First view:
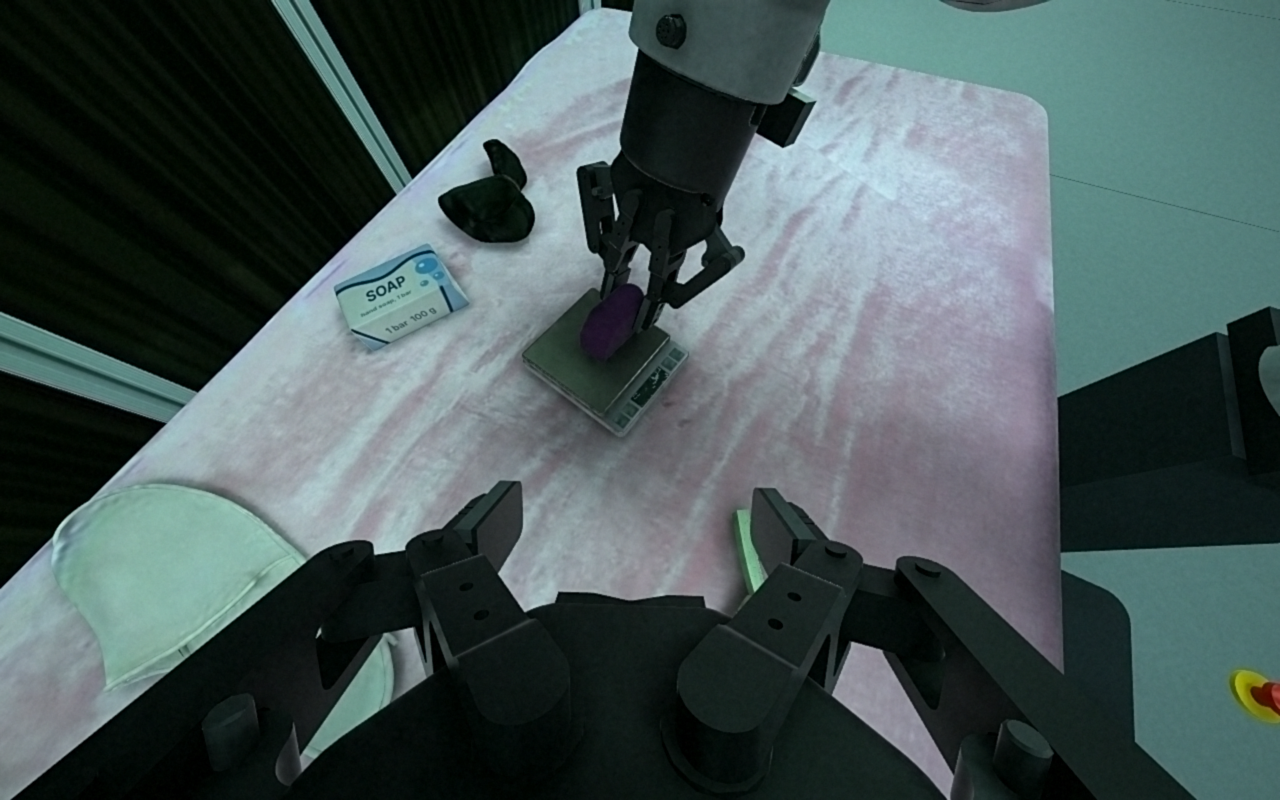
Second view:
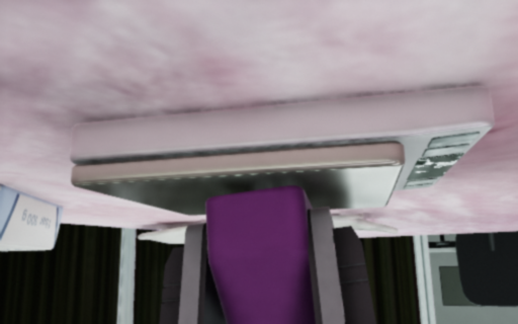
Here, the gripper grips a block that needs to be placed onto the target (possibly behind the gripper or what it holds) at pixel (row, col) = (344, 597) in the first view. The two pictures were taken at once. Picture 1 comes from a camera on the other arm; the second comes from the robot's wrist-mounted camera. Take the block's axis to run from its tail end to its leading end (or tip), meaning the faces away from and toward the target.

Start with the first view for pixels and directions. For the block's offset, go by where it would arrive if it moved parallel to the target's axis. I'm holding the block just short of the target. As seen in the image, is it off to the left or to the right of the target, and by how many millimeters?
To the right, 16 mm
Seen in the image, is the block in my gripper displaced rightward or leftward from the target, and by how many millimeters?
Rightward, 16 mm
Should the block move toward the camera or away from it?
toward
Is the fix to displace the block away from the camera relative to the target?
No
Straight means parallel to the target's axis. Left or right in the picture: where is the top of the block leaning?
Right
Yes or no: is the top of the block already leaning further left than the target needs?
no
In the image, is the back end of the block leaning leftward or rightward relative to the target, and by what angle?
Rightward, 8°
